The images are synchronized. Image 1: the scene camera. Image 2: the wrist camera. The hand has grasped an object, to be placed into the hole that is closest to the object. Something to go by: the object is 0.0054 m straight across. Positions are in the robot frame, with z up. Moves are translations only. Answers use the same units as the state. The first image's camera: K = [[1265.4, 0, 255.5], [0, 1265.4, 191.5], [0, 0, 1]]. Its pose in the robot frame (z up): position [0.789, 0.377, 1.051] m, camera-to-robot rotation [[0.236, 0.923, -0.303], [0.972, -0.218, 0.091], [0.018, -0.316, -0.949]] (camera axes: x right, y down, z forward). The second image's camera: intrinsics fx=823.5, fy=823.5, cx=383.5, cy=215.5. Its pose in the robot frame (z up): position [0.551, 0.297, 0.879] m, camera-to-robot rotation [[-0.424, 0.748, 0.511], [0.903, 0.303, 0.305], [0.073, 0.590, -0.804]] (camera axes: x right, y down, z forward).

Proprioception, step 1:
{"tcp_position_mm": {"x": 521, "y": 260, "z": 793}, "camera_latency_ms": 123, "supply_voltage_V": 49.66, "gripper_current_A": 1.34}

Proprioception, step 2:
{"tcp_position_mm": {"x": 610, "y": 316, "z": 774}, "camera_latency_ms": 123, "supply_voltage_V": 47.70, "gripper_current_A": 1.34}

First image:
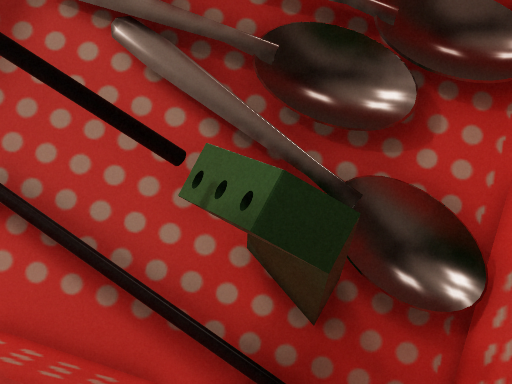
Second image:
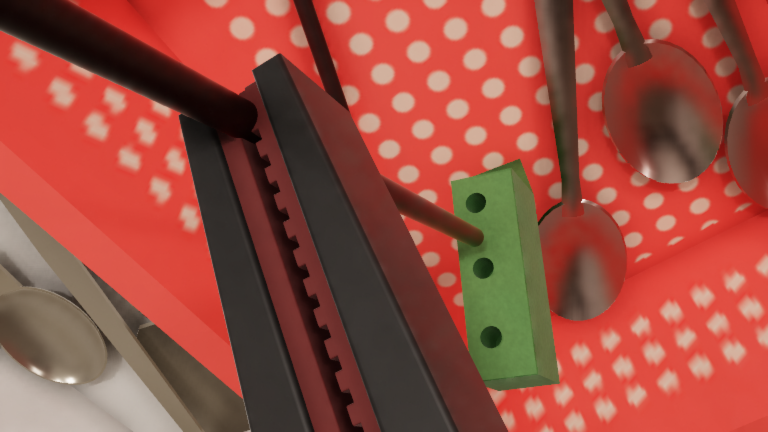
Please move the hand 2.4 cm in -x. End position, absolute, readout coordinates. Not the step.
{"x": 586, "y": 316, "z": 774}
